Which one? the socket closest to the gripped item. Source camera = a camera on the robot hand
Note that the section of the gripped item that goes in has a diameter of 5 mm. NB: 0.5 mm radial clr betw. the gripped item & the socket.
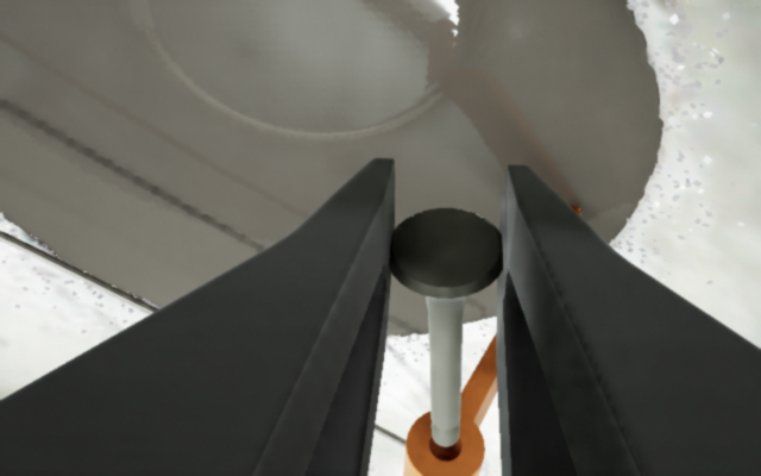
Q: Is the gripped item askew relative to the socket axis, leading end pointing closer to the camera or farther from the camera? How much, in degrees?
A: closer, 5°
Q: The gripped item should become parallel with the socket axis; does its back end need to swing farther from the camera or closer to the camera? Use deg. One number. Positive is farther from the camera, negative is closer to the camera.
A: -5
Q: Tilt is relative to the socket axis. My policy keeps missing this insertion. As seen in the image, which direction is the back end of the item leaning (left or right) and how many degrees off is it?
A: Left, 5 degrees
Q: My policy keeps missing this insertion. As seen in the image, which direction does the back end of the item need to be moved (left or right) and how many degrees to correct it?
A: Right, 5 degrees
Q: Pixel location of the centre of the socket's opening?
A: x=445, y=445
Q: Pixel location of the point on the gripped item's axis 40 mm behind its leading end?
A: x=445, y=292
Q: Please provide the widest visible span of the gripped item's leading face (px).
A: 28 px
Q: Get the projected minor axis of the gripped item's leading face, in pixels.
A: 25 px
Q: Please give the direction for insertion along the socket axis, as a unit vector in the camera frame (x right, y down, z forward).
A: [-0.01, 0.59, 0.81]
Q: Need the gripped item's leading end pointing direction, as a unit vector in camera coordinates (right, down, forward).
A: [0.06, 0.67, 0.74]
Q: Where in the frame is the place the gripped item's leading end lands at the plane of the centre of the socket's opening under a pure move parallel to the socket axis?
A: x=443, y=447
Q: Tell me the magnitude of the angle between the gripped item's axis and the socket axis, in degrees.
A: 7°
